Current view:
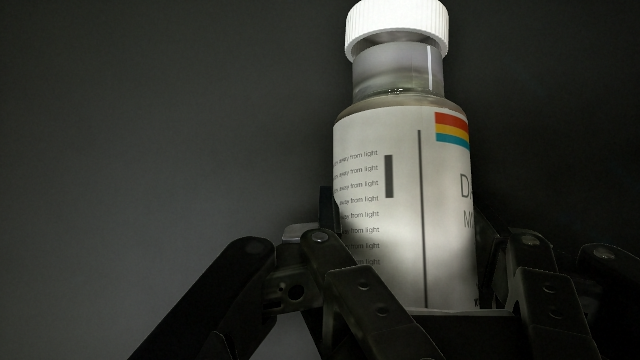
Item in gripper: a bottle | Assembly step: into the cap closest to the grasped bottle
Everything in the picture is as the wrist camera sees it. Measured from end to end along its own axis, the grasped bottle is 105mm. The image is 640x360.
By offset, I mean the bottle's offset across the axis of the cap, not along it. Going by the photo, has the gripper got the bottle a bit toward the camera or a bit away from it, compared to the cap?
A bit away from the camera, 1.9 mm.
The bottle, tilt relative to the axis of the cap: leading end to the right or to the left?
left
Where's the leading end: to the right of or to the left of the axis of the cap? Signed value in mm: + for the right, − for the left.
0.6
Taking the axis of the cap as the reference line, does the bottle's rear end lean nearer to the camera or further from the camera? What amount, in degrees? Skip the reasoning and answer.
nearer, 1°
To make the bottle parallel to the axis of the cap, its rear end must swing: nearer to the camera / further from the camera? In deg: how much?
further, 1°
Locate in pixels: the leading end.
(396, 63)
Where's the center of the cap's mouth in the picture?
(395, 53)
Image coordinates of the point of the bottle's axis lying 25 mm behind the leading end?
(398, 124)
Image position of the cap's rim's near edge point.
(396, 30)
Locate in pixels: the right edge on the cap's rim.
(441, 52)
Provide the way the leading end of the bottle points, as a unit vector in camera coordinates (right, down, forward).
[0.00, -0.98, 0.18]
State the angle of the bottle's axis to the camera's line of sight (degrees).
65°
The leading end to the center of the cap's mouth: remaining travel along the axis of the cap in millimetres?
3.4 mm
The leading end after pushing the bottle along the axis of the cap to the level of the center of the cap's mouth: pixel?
(396, 55)
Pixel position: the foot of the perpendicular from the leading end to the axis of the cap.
(395, 61)
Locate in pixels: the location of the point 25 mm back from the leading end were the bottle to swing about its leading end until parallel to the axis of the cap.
(394, 124)
